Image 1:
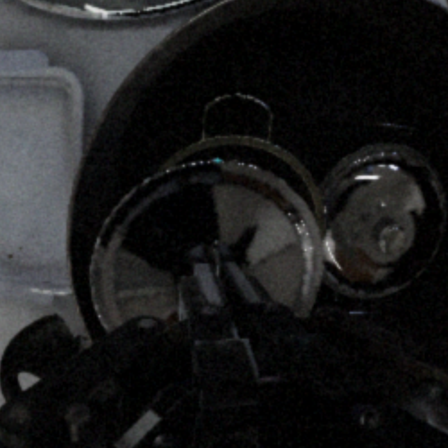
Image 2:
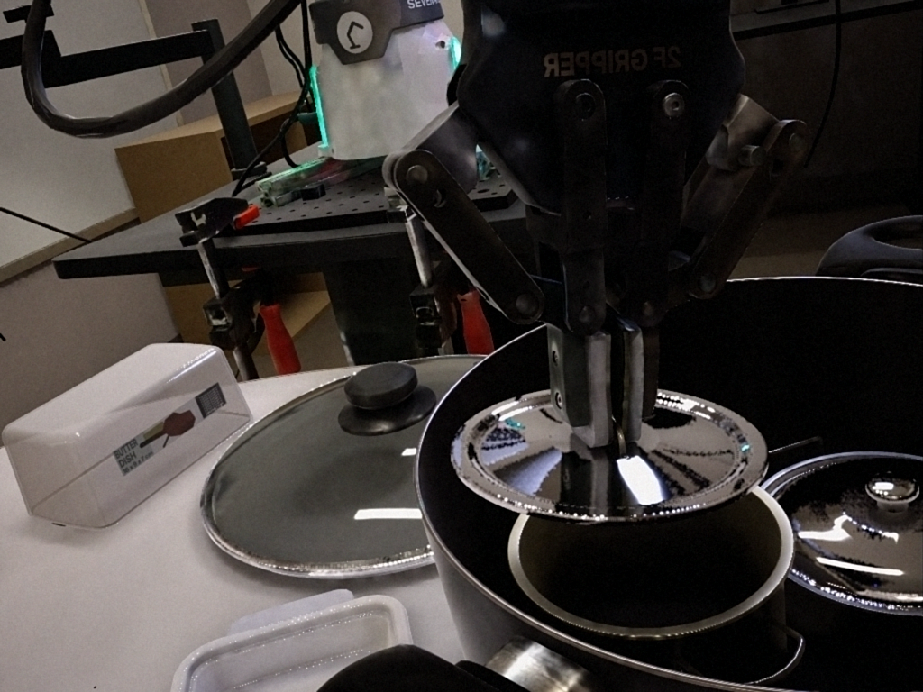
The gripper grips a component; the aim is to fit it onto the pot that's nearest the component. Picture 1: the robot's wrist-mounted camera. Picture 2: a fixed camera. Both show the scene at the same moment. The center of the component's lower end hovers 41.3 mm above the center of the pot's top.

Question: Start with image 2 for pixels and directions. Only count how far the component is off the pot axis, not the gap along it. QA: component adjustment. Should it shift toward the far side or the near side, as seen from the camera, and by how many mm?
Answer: Far side, 8 mm
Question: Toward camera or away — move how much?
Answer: 8 mm away from the camera.
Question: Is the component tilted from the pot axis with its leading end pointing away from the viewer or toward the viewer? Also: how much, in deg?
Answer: Toward, 6 degrees
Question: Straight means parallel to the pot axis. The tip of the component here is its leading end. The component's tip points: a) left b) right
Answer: a
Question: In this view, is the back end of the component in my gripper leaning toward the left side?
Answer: No
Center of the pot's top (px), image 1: (231, 233)
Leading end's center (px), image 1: (211, 278)
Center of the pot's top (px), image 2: (644, 533)
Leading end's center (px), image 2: (604, 448)
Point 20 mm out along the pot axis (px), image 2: (638, 486)
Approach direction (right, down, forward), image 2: [0.19, 0.90, 0.39]
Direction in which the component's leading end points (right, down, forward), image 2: [0.07, 0.95, 0.30]
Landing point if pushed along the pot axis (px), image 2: (618, 550)
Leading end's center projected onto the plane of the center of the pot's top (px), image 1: (208, 238)
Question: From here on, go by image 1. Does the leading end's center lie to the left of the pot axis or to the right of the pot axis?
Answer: Left
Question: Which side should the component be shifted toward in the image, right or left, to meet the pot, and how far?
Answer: Right, 12 mm
